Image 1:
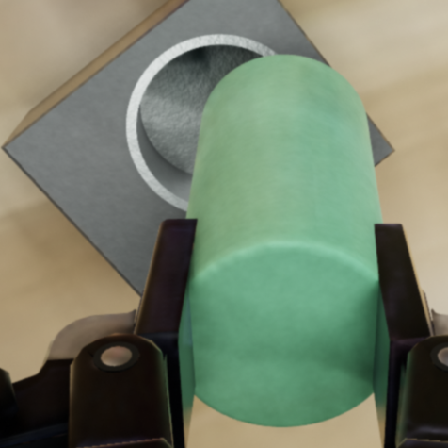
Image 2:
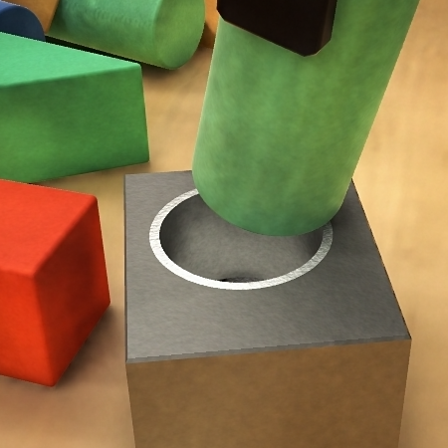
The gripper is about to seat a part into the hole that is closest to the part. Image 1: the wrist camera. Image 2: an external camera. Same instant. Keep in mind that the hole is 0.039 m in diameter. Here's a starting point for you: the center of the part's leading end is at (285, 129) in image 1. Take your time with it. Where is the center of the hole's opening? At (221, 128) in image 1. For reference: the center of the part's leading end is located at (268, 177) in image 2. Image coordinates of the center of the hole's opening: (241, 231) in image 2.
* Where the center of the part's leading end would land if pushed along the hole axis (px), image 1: (281, 123)
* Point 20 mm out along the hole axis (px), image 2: (239, 159)
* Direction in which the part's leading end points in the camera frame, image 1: [-0.06, -0.51, 0.86]

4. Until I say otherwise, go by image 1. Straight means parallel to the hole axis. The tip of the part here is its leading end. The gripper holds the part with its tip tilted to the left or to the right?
The tip is tilted to the right.

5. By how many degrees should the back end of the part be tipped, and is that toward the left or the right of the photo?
7°, toward the right.
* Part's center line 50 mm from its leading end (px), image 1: (284, 255)
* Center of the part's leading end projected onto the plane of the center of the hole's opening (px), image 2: (268, 201)

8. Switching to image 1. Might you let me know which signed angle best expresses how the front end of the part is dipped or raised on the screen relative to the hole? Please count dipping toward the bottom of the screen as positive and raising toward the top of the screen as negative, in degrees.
-16°

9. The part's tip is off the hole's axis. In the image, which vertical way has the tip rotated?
Up
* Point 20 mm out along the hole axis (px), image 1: (226, 146)
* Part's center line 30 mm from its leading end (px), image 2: (294, 86)

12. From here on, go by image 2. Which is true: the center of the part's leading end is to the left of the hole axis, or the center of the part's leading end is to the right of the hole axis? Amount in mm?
Right, 6.7 mm

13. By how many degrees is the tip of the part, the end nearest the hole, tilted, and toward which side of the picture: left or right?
11° to the left

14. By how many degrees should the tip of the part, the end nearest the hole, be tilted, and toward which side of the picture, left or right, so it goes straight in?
11° to the right
